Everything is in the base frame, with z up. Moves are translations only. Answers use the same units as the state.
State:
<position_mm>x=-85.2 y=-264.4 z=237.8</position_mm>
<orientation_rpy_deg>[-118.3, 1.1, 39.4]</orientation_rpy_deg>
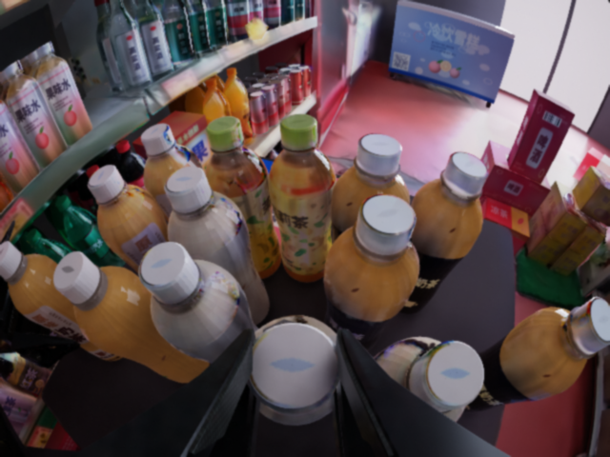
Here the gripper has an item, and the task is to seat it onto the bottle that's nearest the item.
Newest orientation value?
[-118.3, 1.1, 39.4]
